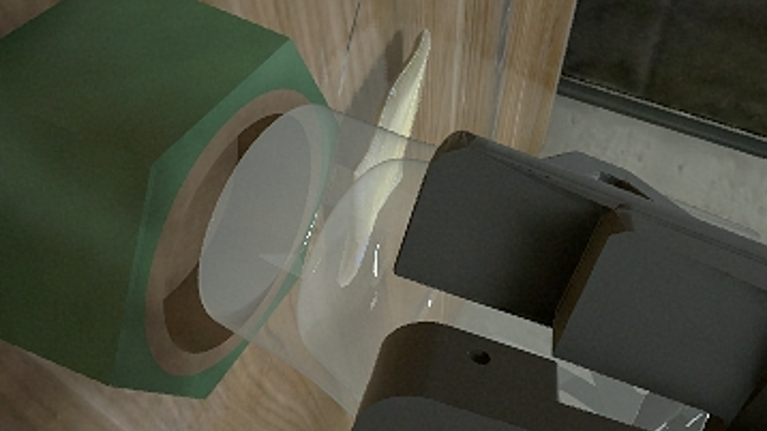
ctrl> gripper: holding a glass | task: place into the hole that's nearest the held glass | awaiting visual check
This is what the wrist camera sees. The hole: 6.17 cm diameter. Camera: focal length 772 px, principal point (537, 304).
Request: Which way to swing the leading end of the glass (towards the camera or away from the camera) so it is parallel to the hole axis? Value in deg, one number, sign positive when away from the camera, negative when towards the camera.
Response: 0

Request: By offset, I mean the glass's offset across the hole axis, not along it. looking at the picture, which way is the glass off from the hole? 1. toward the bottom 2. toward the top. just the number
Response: 2

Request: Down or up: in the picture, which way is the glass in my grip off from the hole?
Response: up

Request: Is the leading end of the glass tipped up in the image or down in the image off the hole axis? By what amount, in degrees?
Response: Up, 3°

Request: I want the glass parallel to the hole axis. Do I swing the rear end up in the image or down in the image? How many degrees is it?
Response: Up, 3°
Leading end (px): (270, 212)
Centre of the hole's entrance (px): (246, 235)
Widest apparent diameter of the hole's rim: 258 px
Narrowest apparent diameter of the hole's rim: 111 px
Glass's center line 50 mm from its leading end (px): (454, 301)
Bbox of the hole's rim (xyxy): [163, 114, 311, 352]
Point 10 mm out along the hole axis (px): (283, 251)
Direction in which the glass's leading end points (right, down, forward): [-0.90, -0.43, 0.05]
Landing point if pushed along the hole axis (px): (258, 207)
